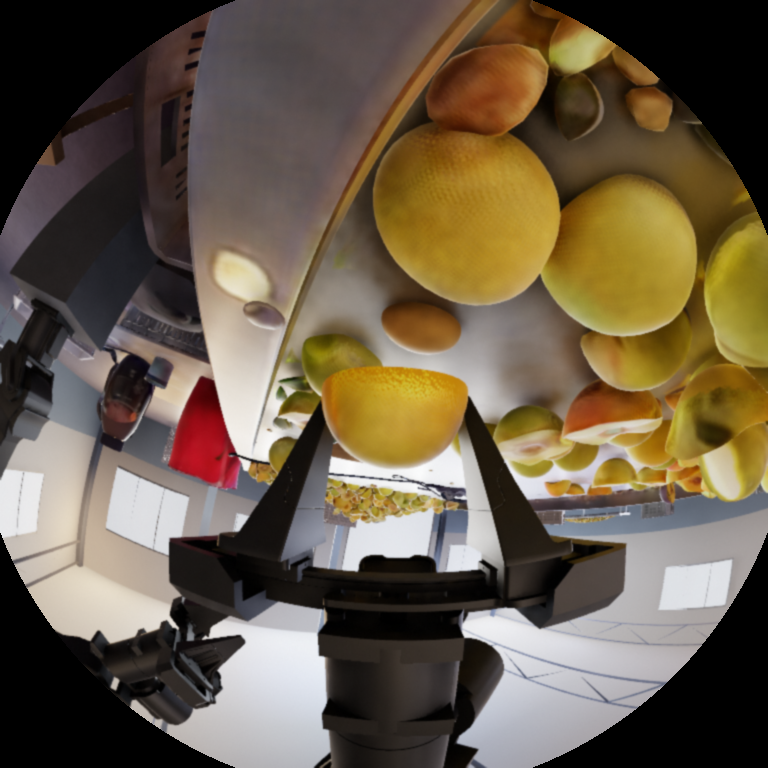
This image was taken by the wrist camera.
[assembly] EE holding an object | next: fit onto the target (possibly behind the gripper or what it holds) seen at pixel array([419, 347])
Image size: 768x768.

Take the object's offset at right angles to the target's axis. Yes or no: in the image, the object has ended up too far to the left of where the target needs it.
Yes
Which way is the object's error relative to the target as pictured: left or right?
Left
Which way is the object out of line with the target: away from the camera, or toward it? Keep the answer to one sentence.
It is out of line away from the camera.
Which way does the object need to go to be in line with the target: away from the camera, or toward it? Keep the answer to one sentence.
It needs to go toward the camera.
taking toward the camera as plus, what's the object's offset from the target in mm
-9.8 mm
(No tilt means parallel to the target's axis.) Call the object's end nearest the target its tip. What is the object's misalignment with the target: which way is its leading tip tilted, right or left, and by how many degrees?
Left, 7 degrees
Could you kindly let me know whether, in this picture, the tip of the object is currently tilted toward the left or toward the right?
The tip is tilted toward the left.
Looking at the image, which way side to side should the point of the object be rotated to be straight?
Right
